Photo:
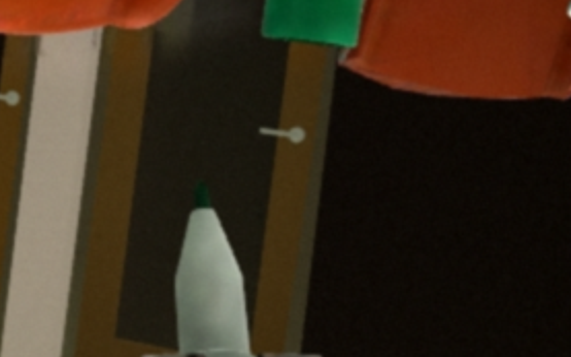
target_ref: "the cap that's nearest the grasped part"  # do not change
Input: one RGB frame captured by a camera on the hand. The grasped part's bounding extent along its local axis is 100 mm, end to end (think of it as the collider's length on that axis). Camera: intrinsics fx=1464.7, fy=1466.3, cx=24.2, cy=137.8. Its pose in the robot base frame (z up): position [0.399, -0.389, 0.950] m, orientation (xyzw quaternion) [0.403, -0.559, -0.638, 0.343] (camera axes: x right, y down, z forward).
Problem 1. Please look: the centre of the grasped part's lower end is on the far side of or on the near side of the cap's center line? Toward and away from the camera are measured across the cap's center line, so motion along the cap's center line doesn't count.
far side
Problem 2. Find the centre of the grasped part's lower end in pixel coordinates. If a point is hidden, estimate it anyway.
(199, 176)
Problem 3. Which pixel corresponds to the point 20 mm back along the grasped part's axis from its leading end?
(212, 324)
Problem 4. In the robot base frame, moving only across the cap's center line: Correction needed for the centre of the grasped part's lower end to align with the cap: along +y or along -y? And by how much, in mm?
-y, 15.9 mm
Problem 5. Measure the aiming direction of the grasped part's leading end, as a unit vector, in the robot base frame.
[-0.38, 0.34, -0.86]
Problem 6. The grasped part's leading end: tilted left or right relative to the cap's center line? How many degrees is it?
left, 12°
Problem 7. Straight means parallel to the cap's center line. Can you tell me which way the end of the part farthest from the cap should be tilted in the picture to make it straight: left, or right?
Left
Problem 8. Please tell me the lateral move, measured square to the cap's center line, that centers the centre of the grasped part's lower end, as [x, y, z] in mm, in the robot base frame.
[15.4, -15.9, 0.0]
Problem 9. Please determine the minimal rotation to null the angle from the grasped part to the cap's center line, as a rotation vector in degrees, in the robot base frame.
[-20, -23, 0]
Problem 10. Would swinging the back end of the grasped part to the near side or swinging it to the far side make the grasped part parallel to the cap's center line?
far side
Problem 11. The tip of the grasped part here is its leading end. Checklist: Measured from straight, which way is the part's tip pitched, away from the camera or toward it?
The tip is pitched 28° away from the camera.
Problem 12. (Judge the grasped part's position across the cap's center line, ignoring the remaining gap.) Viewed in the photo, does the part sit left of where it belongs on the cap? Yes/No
Yes
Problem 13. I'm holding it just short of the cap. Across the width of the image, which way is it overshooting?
To the left.
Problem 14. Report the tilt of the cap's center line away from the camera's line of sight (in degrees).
88°
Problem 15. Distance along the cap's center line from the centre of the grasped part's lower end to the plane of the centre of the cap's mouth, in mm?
18.1 mm
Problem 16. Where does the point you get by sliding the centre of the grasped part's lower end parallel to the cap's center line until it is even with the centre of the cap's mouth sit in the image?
(219, 36)
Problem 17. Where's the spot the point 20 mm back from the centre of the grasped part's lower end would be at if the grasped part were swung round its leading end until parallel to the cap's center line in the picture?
(178, 329)
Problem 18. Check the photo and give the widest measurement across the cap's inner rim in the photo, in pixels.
83 px
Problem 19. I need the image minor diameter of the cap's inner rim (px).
3 px
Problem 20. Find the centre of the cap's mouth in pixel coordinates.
(308, 41)
